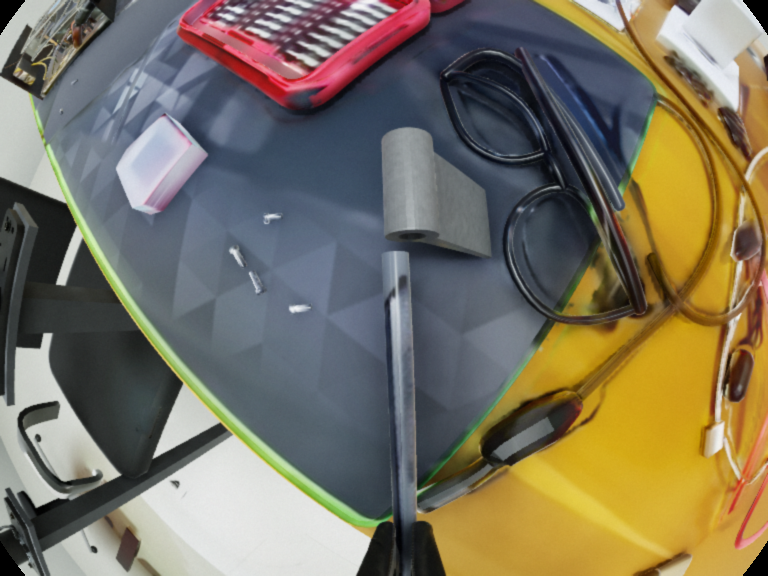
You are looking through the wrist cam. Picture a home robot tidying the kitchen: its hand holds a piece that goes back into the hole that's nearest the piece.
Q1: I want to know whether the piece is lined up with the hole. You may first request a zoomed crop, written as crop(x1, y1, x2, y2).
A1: crop(340, 210, 480, 350)
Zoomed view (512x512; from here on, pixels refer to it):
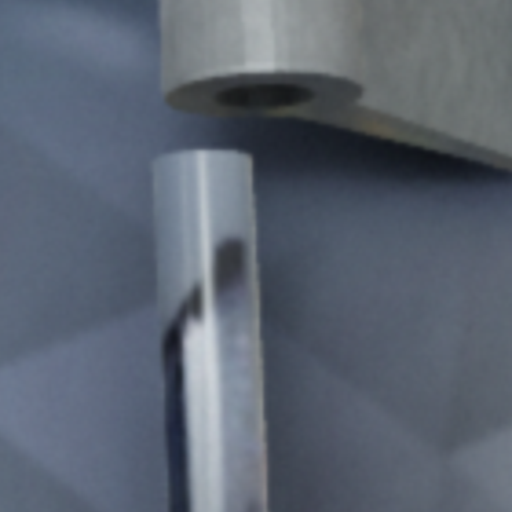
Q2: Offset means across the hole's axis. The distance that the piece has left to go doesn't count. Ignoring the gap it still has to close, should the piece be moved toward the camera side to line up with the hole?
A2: No
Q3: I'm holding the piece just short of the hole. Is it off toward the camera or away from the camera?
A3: It's off toward the camera.
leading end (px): [201, 159]
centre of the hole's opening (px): [264, 96]
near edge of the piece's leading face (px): [199, 149]
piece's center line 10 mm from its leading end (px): [208, 297]
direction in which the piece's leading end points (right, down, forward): [-0.04, -1.00, 0.08]
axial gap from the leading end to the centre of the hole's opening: 5.4 mm
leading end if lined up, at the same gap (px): [267, 166]
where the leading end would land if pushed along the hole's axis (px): [199, 86]
